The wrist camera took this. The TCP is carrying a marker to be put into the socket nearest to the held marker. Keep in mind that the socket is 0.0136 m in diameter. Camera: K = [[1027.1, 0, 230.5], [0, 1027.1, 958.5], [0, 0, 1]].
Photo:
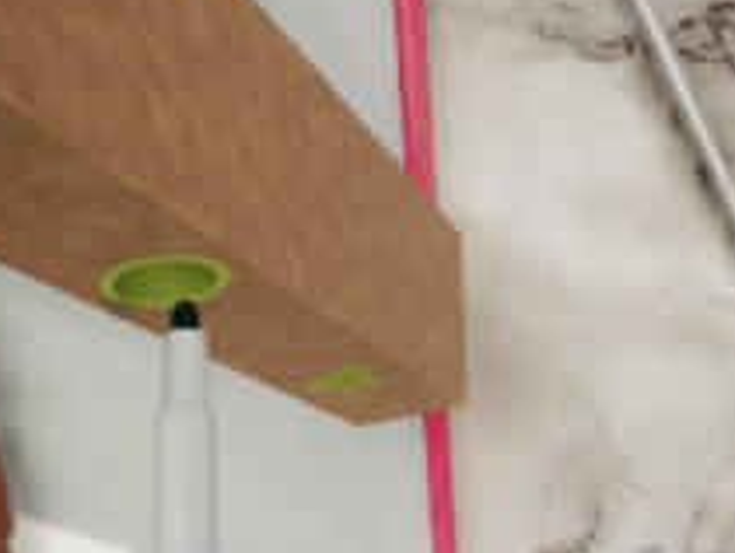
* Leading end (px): (185, 300)
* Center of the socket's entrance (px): (165, 282)
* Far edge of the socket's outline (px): (167, 302)
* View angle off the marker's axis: 71 deg
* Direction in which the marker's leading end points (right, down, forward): [0.01, -0.97, -0.24]
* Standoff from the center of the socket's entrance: 4.6 mm
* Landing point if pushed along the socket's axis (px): (181, 257)
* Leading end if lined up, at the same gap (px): (169, 323)
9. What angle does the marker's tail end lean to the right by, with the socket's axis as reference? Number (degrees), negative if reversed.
-5
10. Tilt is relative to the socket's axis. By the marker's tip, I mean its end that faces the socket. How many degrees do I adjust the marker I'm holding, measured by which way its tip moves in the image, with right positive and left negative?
-5°
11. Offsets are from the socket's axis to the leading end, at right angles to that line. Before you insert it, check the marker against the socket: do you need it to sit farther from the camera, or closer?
Farther
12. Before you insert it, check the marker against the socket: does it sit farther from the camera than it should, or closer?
Closer
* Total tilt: 5 deg
